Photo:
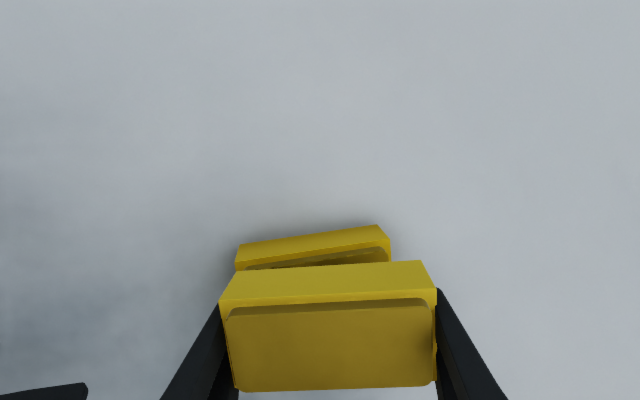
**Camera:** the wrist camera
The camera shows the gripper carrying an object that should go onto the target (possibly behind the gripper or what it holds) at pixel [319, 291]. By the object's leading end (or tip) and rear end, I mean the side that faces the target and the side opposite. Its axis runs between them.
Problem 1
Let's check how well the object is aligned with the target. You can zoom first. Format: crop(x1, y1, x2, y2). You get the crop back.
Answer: crop(160, 120, 440, 400)
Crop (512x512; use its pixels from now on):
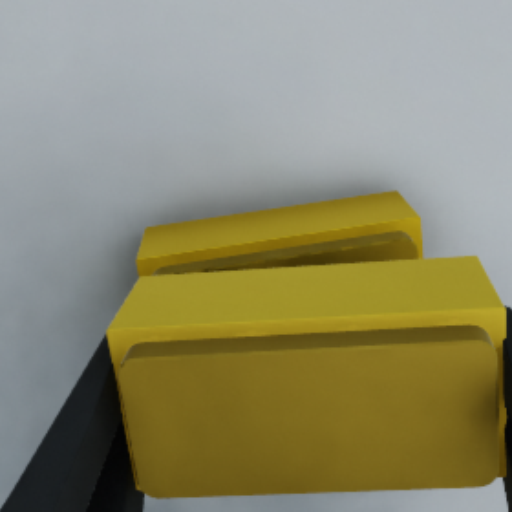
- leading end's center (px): (312, 340)
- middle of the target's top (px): (291, 312)
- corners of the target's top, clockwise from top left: (144, 277), (418, 235), (425, 345), (166, 388)
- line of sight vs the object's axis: 32 degrees
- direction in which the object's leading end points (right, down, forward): [0.05, -0.26, 0.96]
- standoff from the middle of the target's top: 16 mm
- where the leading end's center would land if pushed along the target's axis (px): (301, 299)
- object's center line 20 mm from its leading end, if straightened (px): (330, 407)

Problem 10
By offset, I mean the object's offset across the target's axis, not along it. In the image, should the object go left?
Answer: Yes

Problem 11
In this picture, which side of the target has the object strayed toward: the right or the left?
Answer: It has strayed toward the right.

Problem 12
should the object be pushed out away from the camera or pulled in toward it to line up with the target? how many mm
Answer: pushed out away from the camera, 2 mm

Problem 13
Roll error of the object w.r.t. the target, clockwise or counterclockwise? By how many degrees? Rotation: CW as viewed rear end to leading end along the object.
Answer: clockwise, 1 degree

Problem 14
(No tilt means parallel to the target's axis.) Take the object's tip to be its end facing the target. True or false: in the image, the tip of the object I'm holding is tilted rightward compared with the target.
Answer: True

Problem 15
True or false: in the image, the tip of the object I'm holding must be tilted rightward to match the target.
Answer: False
